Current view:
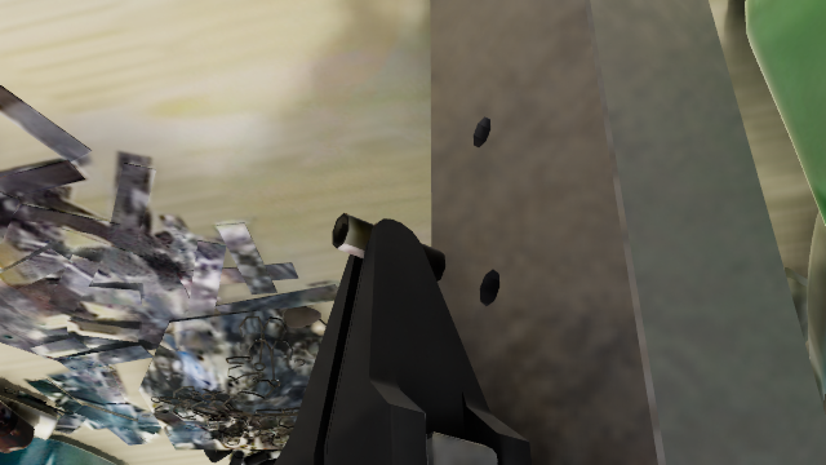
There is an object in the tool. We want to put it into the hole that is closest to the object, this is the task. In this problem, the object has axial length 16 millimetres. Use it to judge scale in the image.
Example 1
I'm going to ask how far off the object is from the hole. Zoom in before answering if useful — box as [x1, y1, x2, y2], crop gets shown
[290, 170, 540, 420]
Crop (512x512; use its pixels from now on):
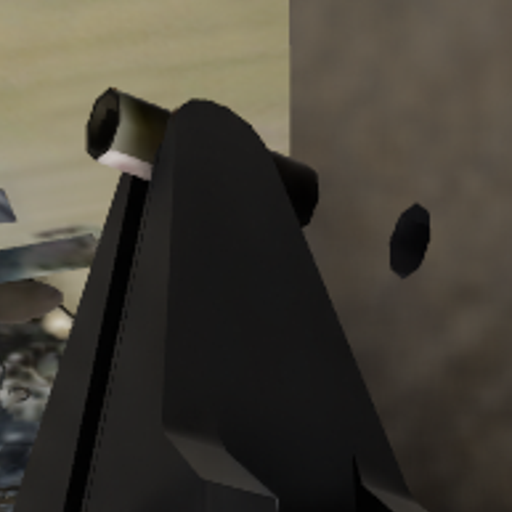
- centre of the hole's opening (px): [409, 240]
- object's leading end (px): [300, 198]
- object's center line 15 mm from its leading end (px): [121, 130]
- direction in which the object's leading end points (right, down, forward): [0.80, 0.32, 0.51]
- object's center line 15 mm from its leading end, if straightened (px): [114, 126]
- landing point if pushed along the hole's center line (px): [427, 247]
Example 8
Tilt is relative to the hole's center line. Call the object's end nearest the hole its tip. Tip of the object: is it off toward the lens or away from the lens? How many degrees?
Away from the lens, 4.7°
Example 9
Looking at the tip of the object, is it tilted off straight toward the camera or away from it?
Away
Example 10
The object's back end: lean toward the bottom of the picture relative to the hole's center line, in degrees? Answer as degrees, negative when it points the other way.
0.5
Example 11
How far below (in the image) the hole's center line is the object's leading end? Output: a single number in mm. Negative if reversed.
0
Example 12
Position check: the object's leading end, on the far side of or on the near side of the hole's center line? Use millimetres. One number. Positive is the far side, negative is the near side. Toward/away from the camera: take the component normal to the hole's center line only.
-3
